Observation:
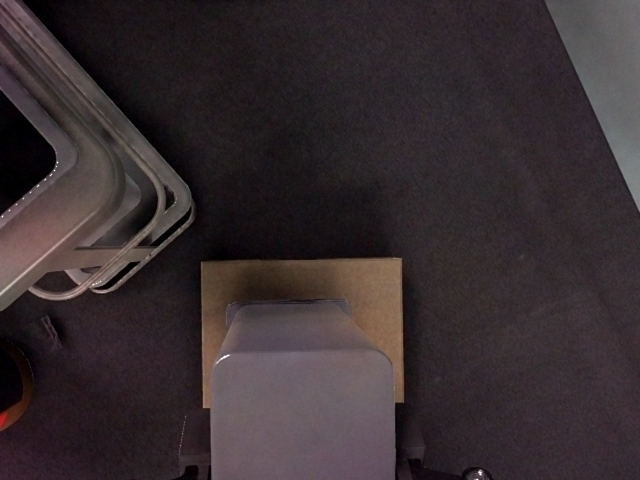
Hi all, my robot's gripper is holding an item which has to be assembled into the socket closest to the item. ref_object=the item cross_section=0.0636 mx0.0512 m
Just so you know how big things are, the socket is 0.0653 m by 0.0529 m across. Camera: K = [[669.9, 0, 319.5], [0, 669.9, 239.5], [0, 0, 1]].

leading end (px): [290, 376]
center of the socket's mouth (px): [287, 373]
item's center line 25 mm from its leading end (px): [292, 389]
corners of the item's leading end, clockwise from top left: [226, 300], [351, 298], [353, 452], [228, 457]
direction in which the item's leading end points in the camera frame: [-0.07, 0.01, 1.00]
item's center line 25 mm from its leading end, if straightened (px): [292, 389]
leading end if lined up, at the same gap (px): [289, 383]
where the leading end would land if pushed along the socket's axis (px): [288, 367]
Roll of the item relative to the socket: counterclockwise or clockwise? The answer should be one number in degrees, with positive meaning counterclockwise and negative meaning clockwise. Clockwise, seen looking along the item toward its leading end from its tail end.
0
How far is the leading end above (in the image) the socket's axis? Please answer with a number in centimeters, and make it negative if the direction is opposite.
0.3
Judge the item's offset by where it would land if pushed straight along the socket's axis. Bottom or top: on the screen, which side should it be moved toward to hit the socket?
bottom
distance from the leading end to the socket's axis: 0.3 cm
